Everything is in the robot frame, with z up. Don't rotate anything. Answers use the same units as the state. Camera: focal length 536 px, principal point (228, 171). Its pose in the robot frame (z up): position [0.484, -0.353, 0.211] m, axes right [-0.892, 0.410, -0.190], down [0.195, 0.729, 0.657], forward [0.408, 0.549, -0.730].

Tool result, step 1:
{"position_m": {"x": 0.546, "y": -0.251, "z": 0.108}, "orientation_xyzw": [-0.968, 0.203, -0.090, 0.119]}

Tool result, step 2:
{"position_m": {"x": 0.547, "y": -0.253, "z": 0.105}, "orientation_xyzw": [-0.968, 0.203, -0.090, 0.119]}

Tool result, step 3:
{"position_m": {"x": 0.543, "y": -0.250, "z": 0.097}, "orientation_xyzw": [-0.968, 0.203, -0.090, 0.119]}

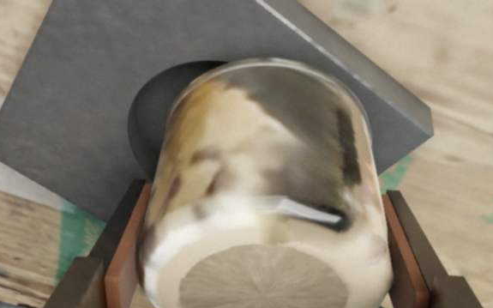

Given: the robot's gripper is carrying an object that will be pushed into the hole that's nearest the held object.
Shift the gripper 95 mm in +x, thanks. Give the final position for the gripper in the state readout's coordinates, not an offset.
{"x": 0.638, "y": -0.250, "z": 0.097}
